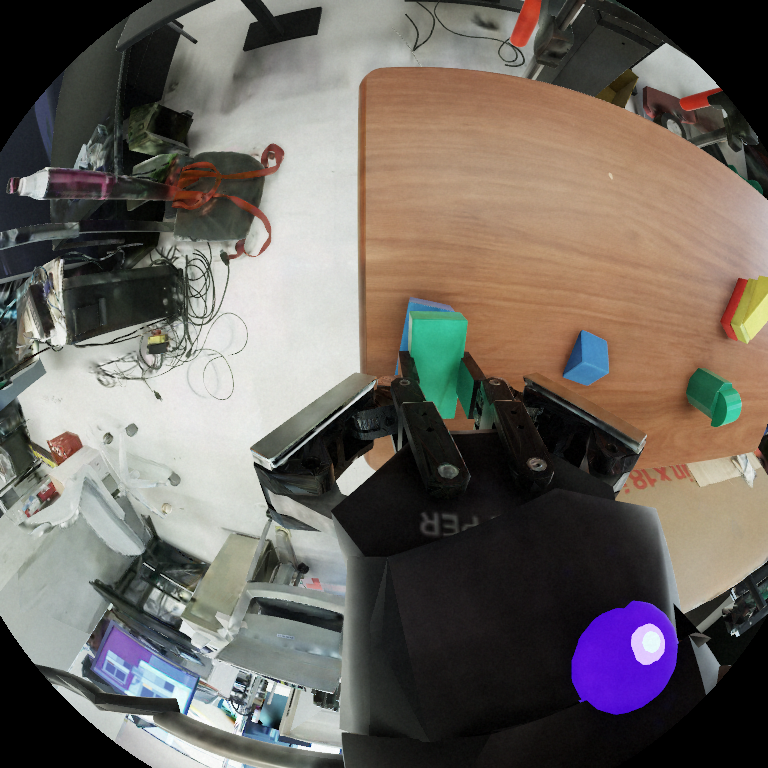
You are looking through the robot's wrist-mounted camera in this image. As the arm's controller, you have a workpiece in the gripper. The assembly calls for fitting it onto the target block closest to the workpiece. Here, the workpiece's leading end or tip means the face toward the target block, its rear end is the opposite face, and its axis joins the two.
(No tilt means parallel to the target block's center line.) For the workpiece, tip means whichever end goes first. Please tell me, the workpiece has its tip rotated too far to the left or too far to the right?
Too far to the left.

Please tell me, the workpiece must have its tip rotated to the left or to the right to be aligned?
To the right.

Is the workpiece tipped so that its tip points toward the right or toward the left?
Its tip points toward the left.

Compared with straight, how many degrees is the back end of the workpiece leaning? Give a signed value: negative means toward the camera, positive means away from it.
+9°

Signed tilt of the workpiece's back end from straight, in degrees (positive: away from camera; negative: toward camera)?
+9°

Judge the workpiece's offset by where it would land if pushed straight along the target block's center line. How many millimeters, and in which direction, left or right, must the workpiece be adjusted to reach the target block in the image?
5 mm, left

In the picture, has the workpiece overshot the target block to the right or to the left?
It has overshot to the right.

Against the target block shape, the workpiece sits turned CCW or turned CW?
CCW

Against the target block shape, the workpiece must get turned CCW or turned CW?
CW
